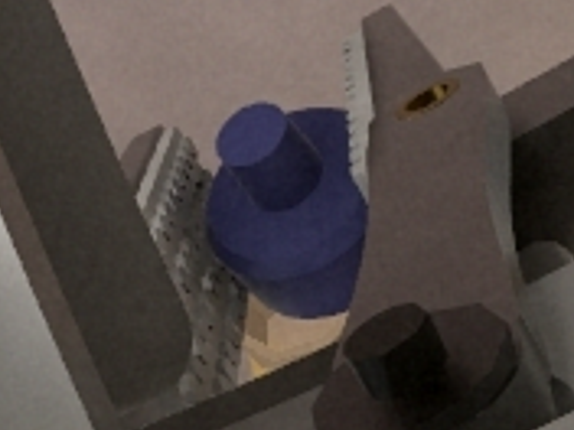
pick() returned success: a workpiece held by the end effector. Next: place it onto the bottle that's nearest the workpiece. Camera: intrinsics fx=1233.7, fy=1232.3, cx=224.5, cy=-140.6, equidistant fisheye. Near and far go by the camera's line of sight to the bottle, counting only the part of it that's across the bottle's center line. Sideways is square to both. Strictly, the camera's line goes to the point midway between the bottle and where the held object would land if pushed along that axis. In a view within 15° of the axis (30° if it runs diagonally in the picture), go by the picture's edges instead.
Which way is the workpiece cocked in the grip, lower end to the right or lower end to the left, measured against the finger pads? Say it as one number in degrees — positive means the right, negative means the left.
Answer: 0
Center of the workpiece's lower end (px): [330, 232]
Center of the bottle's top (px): [298, 297]
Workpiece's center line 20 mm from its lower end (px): [258, 143]
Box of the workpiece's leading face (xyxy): [241, 151, 422, 319]
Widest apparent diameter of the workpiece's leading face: 198 px
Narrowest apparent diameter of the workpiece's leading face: 147 px
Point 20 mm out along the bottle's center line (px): [226, 208]
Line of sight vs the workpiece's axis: 41°
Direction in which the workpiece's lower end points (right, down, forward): [0.47, 0.71, 0.53]
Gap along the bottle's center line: 8.5 mm
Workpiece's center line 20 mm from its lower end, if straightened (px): [257, 133]
